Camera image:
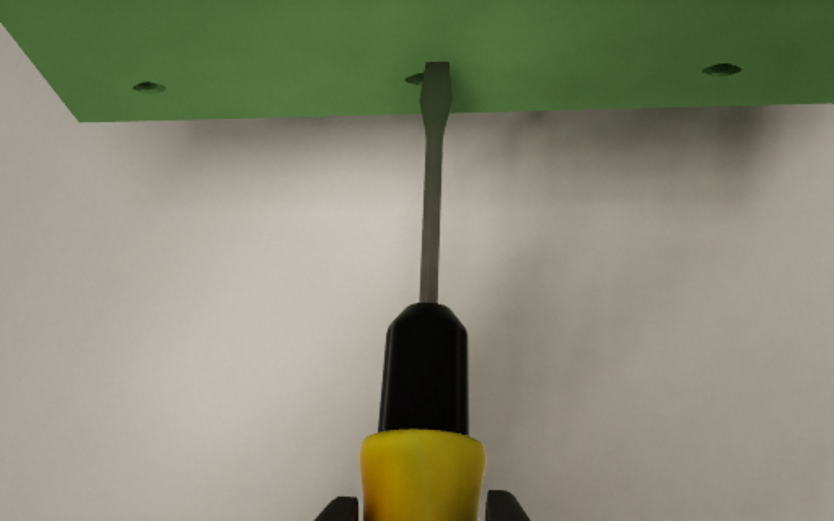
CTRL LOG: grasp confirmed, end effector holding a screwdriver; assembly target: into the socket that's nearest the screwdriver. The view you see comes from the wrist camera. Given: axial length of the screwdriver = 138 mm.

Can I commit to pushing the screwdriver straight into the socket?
No. Move the screwdriver 2 mm to the left and 7 mm away from the viewer. Then slide it straight in.
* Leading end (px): (437, 62)
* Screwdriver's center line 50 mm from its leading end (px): (427, 337)
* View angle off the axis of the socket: 51°
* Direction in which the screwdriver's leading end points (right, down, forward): [0.04, -0.90, 0.43]
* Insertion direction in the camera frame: [0.06, -0.89, 0.45]
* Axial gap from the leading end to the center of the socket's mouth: 2 mm
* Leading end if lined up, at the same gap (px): (422, 88)
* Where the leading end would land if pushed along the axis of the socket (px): (437, 53)
